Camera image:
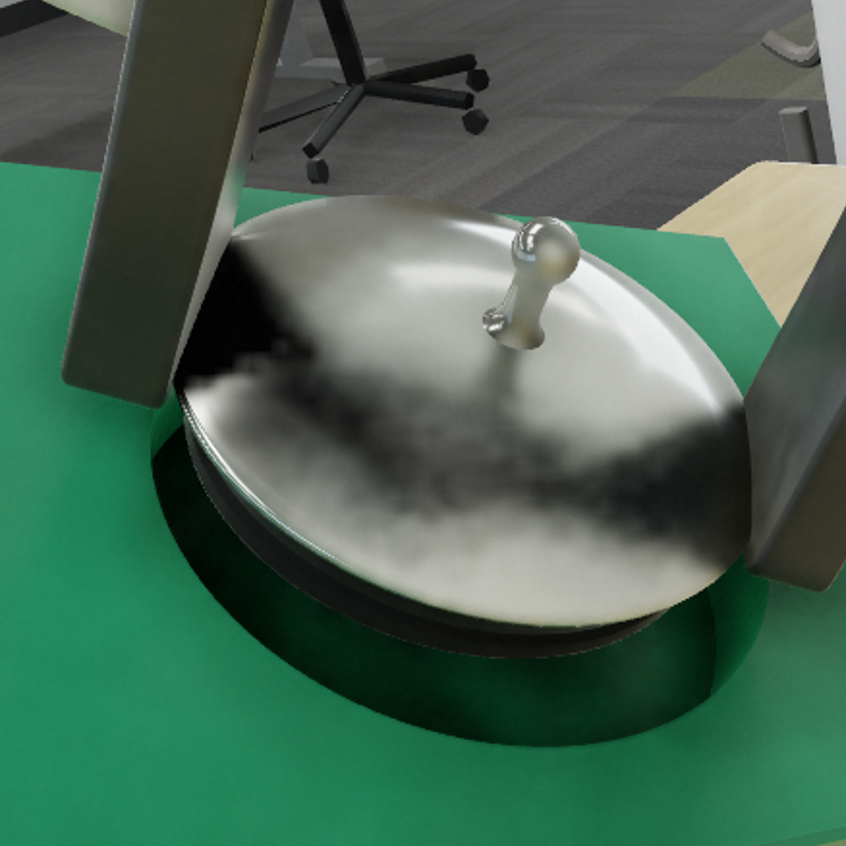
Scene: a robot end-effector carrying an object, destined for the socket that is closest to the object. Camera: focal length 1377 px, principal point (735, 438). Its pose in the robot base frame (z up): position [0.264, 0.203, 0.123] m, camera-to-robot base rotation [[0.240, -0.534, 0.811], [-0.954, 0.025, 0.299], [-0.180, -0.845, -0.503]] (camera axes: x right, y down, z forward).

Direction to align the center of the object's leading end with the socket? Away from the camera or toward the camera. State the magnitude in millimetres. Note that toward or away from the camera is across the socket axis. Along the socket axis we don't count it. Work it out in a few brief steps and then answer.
Leading end at (463, 447), socket at (486, 479)
Gap along the axis ≈ 0.6 mm
Pushed straight in, it lands at (461, 452)
Its miss has a component of 15.1 px away from the camera
Scale that way ≈ 7.68 px/mm
Offset = 15.1 / 7.68 = 2.0 mm
Final answer: toward, 2.0 mm

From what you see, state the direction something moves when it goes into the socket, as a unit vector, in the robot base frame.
[0.00, 0.59, -0.81]

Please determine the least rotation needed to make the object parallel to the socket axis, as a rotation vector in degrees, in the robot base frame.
[1, 0, 0]

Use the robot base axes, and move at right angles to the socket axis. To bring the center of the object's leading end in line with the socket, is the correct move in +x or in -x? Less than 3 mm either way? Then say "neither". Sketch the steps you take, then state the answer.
Move right ≈ 2.9 mm, along [0.13, -0.80, -0.58]
Move away from the camera ≈ -2.0 mm, along [0.99, 0.11, 0.08]
x: 2.9 × 0.13 + -2.0 × 0.99 = -1.6 mm
Final answer: neither

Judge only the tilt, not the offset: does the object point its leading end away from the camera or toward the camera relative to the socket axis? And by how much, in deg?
0°

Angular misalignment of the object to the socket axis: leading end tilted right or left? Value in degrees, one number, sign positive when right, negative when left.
+1
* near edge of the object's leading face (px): (377, 634)
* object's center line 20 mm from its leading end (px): (538, 269)
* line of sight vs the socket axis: 48°
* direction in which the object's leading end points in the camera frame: [-0.41, 0.70, 0.58]
